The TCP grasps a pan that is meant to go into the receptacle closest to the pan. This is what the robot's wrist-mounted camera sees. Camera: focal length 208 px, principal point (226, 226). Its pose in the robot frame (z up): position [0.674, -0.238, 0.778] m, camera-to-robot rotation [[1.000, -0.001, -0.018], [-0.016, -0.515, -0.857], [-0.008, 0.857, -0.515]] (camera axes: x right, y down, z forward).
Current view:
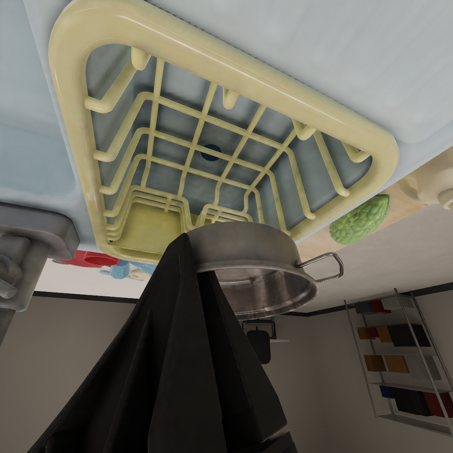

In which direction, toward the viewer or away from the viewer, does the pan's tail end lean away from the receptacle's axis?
Toward
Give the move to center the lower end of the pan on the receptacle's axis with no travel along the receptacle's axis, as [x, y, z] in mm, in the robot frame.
[-18.2, 18.0, 0.0]
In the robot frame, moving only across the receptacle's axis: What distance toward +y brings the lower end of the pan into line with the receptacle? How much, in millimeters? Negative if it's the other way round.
18.0
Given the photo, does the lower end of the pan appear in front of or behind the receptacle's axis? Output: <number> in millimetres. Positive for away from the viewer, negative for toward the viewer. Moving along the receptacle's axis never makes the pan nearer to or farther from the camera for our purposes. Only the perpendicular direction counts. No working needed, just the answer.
16.8
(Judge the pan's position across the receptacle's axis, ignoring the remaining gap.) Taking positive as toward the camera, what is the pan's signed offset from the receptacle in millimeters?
-16.8 mm
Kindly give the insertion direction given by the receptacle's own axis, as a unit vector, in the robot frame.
[0.00, 0.00, -1.00]
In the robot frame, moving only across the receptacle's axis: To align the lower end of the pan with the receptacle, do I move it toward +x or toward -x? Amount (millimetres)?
-x, 18.2 mm
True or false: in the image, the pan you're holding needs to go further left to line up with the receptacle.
True
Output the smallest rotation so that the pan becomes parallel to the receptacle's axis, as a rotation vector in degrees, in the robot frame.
[6, -3, 0]
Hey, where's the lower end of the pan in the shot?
(231, 257)
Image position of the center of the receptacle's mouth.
(204, 226)
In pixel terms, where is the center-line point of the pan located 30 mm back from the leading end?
(234, 300)
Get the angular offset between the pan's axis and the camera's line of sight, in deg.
62 degrees
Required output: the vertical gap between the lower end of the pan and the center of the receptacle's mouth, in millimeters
15.3 mm
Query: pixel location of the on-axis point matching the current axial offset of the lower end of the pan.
(203, 246)
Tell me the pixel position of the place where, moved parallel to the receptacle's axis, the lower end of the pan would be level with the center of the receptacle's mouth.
(231, 238)
